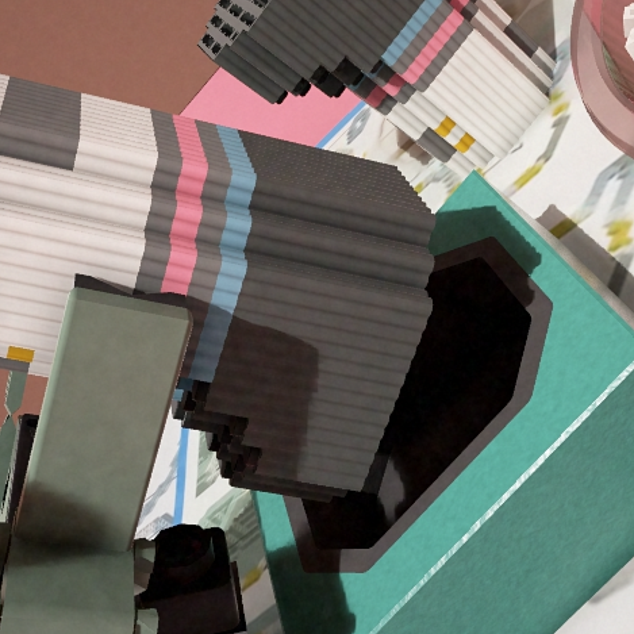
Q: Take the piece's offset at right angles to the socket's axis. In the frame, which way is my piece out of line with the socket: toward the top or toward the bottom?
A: top
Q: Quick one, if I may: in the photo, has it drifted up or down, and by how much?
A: Up, 8.3 mm
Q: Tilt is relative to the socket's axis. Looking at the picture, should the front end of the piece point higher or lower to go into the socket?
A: lower
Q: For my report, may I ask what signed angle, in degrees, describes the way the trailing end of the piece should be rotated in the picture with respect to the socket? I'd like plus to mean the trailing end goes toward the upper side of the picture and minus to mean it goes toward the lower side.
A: +21°
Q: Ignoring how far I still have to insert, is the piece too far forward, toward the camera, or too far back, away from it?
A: It's too far forward.
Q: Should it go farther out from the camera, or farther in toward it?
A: Farther out from the camera, 3.2 mm.
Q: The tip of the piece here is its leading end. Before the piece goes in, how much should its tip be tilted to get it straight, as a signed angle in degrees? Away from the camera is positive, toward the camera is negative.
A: +7°
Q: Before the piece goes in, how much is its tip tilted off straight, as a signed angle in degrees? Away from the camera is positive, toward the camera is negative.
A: -7°
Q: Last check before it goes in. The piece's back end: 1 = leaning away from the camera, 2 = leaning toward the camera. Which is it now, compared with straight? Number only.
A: 1
